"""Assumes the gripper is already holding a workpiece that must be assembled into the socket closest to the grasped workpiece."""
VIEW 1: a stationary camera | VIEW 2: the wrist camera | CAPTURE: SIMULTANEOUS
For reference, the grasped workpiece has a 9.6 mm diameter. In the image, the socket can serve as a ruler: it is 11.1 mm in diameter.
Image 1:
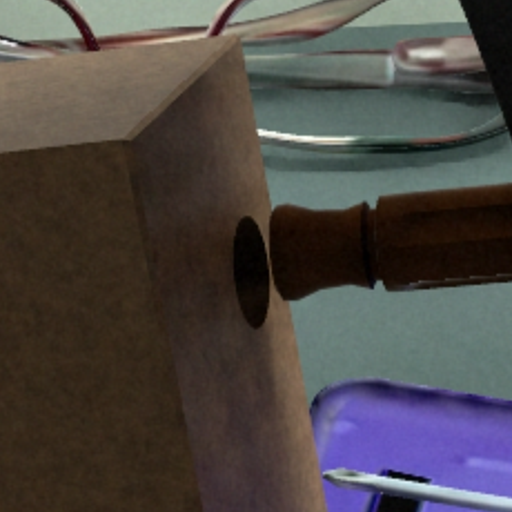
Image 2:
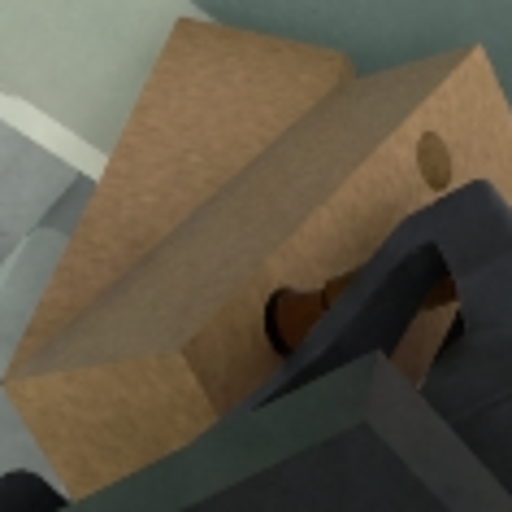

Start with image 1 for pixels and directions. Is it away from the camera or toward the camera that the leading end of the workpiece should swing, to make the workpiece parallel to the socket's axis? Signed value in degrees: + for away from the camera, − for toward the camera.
7
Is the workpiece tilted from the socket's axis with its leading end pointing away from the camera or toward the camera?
Toward
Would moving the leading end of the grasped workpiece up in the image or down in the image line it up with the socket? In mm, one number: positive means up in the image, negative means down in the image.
-1.6
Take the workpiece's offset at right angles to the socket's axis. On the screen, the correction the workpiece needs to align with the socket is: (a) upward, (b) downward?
(b) downward
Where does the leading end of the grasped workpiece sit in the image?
(277, 253)
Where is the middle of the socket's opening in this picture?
(251, 272)
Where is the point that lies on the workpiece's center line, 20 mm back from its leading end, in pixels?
(482, 234)
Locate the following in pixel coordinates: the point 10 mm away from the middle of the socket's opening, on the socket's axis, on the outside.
(350, 262)
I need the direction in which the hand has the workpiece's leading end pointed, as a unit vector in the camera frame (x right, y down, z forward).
[-0.96, 0.07, 0.27]
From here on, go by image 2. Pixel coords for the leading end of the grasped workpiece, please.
(296, 323)
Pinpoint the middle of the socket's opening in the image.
(289, 323)
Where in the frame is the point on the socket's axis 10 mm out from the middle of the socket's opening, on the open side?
(340, 313)
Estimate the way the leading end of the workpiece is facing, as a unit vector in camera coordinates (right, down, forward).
[-0.80, 0.31, 0.51]
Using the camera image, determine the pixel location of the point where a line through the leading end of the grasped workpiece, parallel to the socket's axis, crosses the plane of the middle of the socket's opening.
(282, 325)
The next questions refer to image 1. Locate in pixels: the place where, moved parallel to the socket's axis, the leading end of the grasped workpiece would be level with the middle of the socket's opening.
(250, 256)
